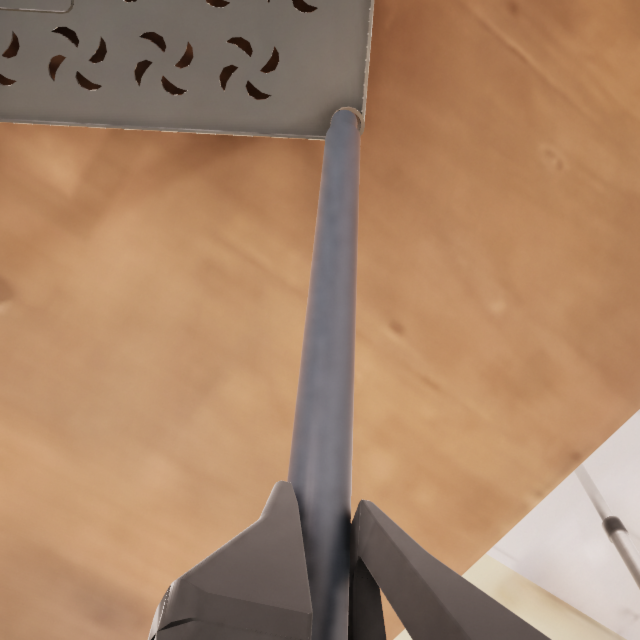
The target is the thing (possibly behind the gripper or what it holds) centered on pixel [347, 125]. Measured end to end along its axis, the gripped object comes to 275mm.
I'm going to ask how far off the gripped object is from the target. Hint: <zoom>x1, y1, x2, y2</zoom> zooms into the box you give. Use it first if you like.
<zoom>270, 80, 370, 180</zoom>
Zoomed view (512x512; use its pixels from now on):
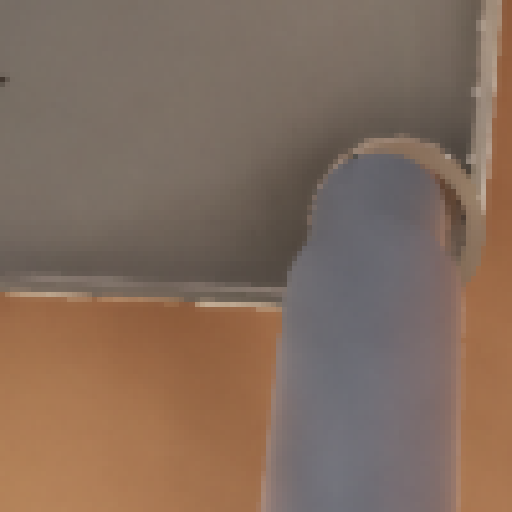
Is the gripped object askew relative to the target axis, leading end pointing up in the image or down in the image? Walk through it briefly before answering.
Leading end at (379, 217)
50 mm back along its center line: (362, 466)
If it were straight, that would be at (406, 329)
The difference has a component of 140.7 px down in the image
At about 12.25 px/mm, that's 140.7 / 12.25 = 11.5 mm
Its back end leans asin(11.5 / 50) = 13° that way, so its leading end points up in the image
So: up
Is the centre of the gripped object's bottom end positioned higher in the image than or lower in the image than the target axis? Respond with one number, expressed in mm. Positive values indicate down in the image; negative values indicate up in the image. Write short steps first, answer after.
Leading end at (379, 217), target at (398, 232)
Gap along the axis ≈ 5.7 mm
Pushed straight in, it lands at (377, 206)
Its miss has a component of 26.0 px up in the image
Scale that way ≈ 10.84 px/mm
Offset = 26.0 / 10.84 = 2.4 mm
So: -2.4
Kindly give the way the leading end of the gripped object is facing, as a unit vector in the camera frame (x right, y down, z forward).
[0.05, -0.62, 0.79]
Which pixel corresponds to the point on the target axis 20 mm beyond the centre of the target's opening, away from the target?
(408, 273)
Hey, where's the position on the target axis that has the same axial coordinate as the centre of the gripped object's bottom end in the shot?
(400, 243)
